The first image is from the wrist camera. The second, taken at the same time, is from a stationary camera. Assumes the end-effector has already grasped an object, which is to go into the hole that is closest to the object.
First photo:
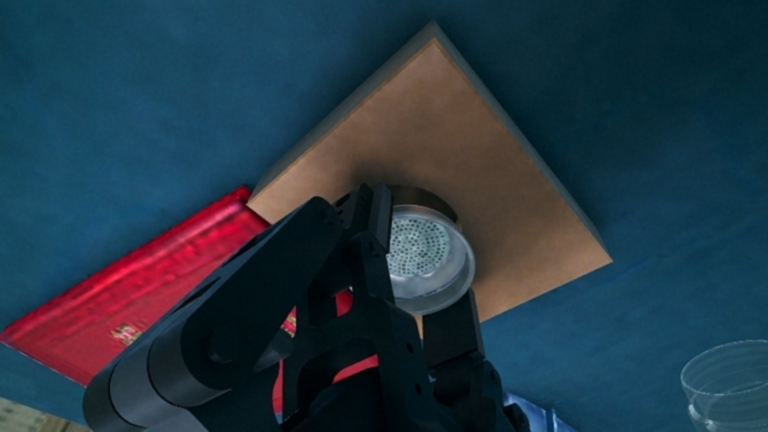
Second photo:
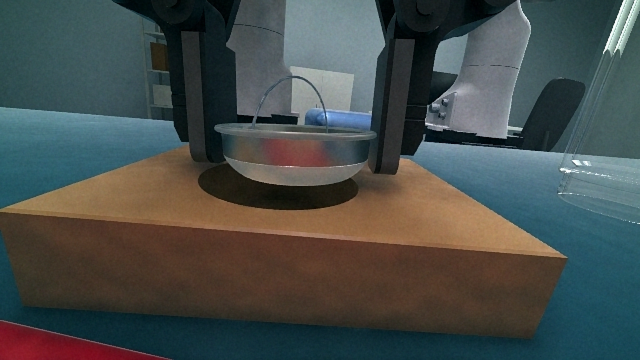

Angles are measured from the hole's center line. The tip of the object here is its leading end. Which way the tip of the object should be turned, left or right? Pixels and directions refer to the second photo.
It should be turned to the left.

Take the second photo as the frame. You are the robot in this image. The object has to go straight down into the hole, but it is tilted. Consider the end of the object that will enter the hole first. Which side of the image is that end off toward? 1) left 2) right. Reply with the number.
2

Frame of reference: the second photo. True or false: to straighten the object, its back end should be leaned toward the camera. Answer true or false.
true

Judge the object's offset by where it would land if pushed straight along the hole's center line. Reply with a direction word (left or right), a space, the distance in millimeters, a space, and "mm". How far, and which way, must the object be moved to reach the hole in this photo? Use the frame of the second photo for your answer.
left 4.8 mm

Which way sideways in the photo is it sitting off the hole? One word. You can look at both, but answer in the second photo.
right

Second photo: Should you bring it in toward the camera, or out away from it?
In toward the camera

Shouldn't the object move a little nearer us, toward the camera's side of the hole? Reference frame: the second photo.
Yes

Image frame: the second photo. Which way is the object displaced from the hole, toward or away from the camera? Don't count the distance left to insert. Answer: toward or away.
away
